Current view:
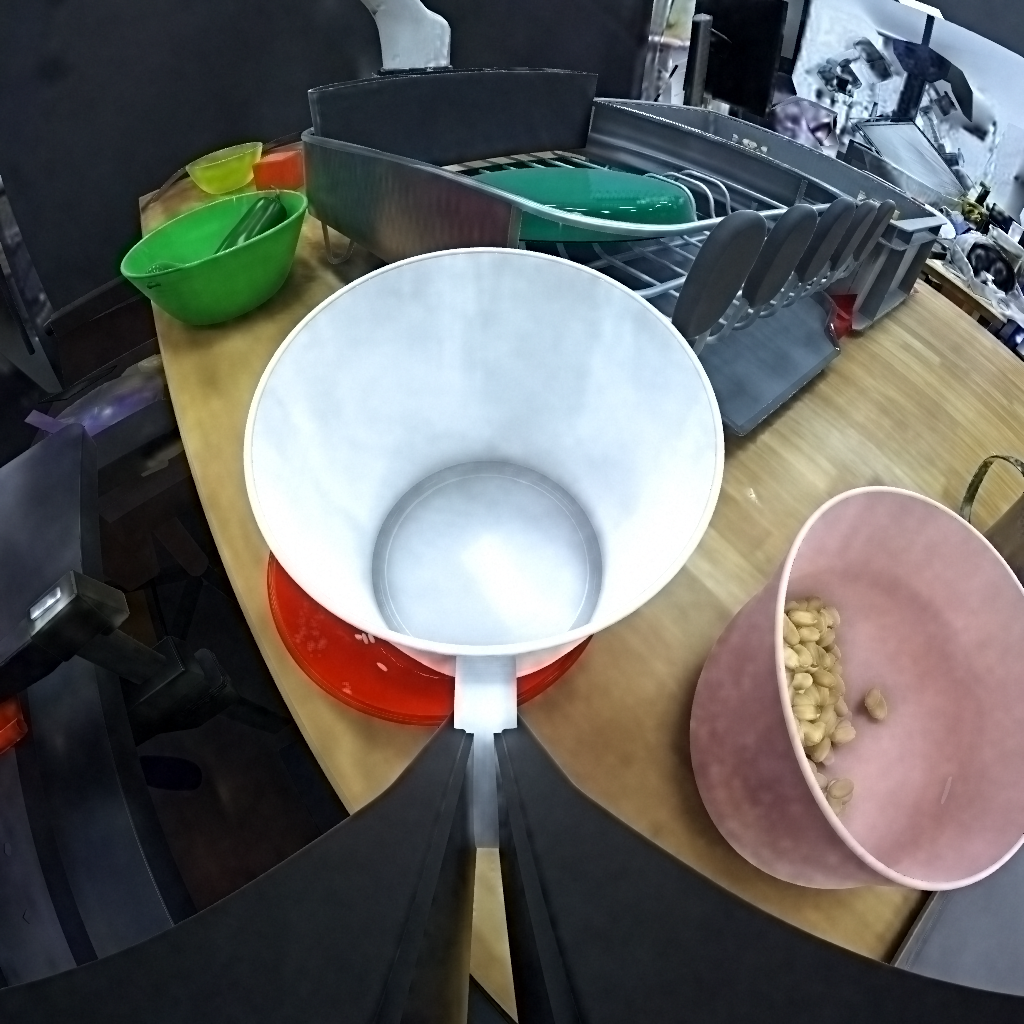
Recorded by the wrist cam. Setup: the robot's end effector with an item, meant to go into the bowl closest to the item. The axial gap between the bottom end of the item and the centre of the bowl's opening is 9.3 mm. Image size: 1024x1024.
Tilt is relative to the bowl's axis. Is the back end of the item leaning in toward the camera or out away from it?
toward
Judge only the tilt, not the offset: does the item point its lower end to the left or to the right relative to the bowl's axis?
Right
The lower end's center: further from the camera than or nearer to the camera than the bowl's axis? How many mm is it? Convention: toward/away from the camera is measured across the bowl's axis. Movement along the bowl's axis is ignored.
Nearer, 11 mm
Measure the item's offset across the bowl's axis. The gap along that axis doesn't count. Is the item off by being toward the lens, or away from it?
Toward the lens, 11 mm.
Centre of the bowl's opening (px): [434, 553]
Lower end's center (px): [486, 565]
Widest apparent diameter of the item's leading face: 222 px
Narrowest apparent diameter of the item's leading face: 211 px
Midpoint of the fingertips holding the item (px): [482, 717]
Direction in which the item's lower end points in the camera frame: [-0.04, 0.40, 0.91]
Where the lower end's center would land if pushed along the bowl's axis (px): [486, 580]
